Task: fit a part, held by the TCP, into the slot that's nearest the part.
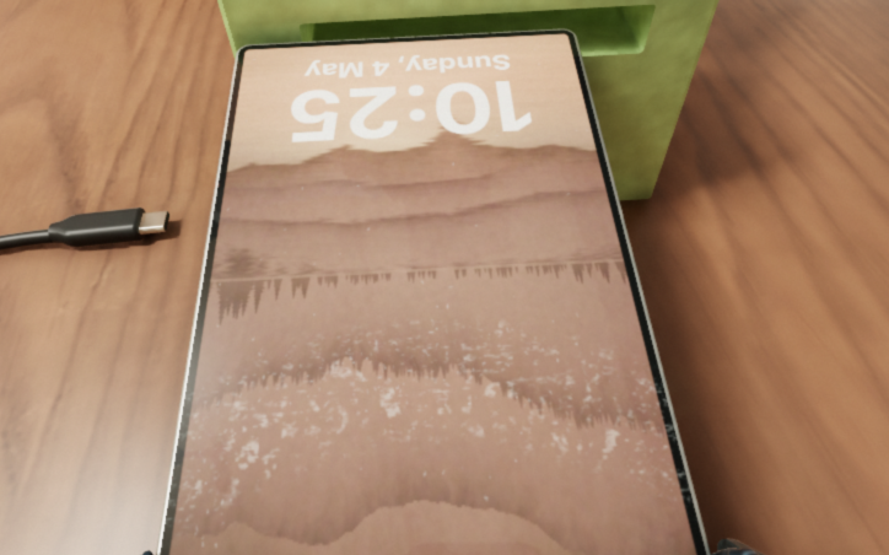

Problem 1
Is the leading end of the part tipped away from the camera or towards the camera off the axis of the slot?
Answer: Towards
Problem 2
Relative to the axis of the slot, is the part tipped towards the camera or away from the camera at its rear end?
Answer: Away
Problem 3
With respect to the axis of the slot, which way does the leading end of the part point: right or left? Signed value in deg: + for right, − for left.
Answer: +2
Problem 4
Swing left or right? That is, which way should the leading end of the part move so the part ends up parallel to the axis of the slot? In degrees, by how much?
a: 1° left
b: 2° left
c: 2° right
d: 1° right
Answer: b
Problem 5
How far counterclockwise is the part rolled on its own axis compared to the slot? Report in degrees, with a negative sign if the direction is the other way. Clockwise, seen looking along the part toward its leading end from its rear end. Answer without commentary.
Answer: 0
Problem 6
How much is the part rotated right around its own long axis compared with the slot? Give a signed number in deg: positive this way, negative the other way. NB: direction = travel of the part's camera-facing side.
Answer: 0
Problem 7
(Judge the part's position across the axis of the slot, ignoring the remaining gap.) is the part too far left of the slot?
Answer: yes
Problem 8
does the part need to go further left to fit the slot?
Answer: no
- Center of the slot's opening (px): x=476, y=39
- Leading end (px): x=409, y=48
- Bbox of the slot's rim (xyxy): [298, 4, 656, 71]
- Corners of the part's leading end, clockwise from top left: x=244, y=40, x=573, y=27, x=566, y=57, x=254, y=69
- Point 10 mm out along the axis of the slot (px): x=481, y=61
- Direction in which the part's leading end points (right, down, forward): [-0.03, -0.87, 0.48]
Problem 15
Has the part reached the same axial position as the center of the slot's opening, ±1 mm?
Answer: Yes
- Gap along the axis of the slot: 0.8 mm
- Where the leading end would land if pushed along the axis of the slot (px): x=409, y=47
